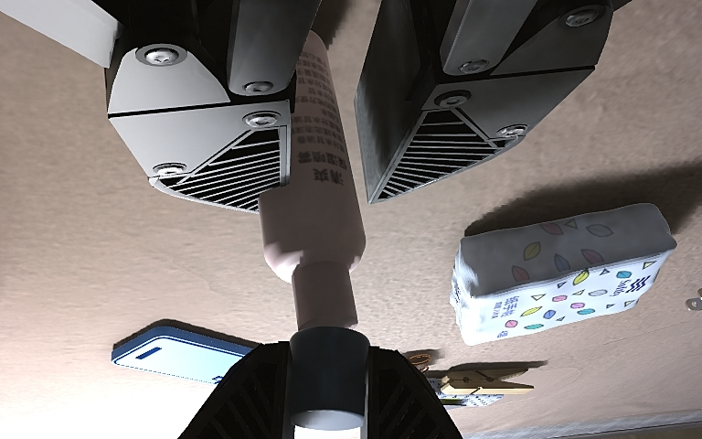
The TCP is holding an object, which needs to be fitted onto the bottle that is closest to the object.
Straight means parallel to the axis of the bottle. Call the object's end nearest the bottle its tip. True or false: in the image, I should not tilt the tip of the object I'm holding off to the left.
False
